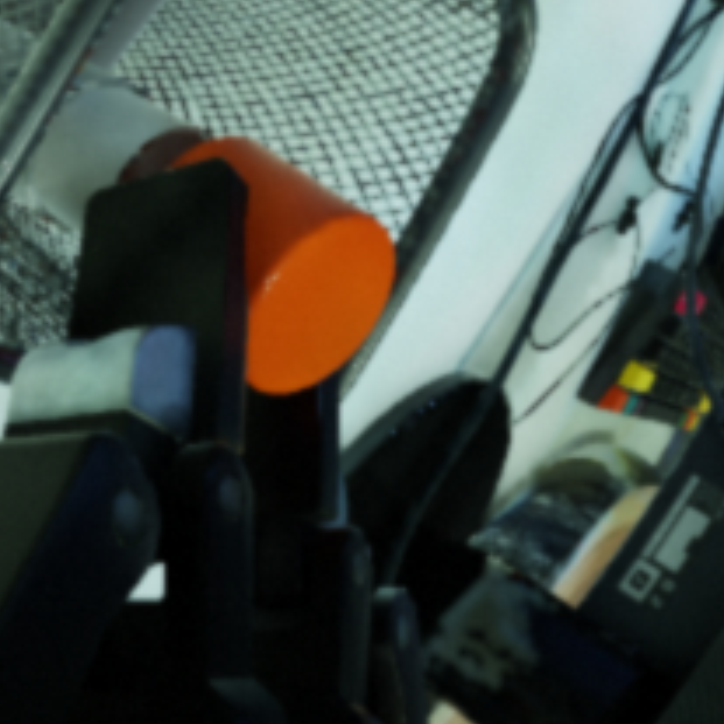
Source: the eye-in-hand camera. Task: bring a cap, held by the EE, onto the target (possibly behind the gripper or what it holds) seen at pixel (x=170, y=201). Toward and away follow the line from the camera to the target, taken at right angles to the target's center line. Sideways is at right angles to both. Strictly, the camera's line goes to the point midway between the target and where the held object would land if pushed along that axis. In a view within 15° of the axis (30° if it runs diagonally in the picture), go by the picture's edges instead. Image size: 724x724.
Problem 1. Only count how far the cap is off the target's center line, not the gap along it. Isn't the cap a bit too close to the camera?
No
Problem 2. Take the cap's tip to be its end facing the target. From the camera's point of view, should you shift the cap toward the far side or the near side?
The near side
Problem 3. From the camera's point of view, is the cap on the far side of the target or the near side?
The far side
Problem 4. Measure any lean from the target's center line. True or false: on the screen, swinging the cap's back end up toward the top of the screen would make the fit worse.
False
